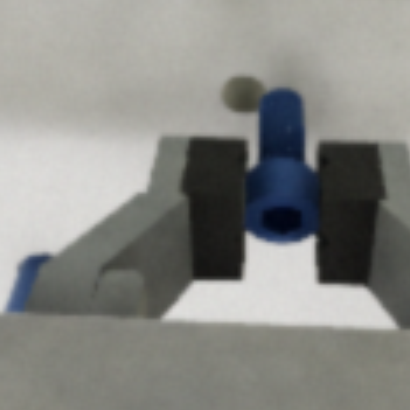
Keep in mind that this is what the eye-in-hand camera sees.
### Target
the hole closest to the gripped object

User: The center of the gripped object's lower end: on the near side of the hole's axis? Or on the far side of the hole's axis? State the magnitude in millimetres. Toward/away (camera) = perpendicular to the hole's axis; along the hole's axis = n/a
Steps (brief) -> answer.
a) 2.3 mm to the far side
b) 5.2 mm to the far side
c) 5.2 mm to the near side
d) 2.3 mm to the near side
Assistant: Leading end at (281, 102), hole at (243, 95)
Gap along the axis ≈ 4.8 mm
Pushed straight in, it lands at (281, 87)
Its miss has a component of 9.5 px to the near side
Scale that way ≈ 4.19 px/mm
Offset = 9.5 / 4.19 = 2.3 mm
So: d
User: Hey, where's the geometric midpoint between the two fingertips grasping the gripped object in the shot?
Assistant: (281, 165)
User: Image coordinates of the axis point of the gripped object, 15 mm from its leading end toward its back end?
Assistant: (281, 161)
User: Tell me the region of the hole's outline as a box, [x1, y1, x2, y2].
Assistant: [221, 76, 266, 113]
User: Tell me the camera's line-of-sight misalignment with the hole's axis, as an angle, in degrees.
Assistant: 37
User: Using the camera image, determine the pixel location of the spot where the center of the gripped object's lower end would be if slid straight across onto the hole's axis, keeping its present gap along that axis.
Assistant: (242, 110)
